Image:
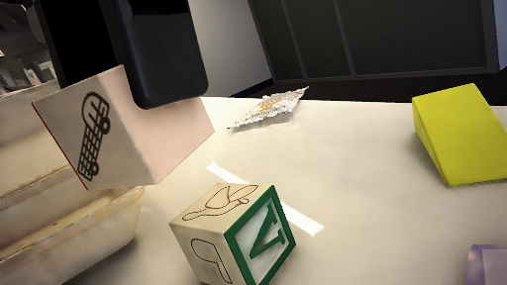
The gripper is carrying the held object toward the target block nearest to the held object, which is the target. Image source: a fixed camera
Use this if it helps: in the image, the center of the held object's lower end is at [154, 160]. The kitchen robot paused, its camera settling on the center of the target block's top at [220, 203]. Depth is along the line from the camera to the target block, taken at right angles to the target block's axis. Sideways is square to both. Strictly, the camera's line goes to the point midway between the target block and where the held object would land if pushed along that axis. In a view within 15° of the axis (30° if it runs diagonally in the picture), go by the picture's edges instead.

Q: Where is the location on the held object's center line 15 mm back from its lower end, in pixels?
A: [129, 117]
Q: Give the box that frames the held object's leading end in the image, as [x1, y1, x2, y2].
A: [87, 131, 216, 191]
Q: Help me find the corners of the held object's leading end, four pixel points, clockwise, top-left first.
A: [87, 191], [151, 144], [216, 131], [158, 185]
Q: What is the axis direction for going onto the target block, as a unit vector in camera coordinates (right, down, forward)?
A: [0.33, 0.89, 0.31]
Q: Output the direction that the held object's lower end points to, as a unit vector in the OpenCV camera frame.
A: [0.36, 0.86, 0.36]
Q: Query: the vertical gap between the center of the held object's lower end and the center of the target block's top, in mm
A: 28.8
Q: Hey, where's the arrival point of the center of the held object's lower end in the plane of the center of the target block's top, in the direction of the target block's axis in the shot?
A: [190, 235]
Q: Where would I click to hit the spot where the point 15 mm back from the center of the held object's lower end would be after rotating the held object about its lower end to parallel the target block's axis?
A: [132, 115]
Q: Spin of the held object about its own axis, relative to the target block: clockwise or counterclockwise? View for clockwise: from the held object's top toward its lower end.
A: counterclockwise
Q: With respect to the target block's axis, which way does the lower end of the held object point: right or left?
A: right
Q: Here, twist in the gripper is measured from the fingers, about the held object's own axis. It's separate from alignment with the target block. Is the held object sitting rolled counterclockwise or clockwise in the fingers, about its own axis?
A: counterclockwise
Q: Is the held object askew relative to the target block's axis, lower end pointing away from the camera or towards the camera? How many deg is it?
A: 2° away
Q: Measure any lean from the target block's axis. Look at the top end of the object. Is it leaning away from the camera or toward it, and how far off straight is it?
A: Toward the camera, 2 degrees
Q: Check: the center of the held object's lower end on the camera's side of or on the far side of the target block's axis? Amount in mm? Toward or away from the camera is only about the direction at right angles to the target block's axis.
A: 12.0 mm to the camera's side
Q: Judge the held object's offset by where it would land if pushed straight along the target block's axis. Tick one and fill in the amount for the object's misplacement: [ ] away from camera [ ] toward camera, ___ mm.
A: Toward camera, 12.0 mm
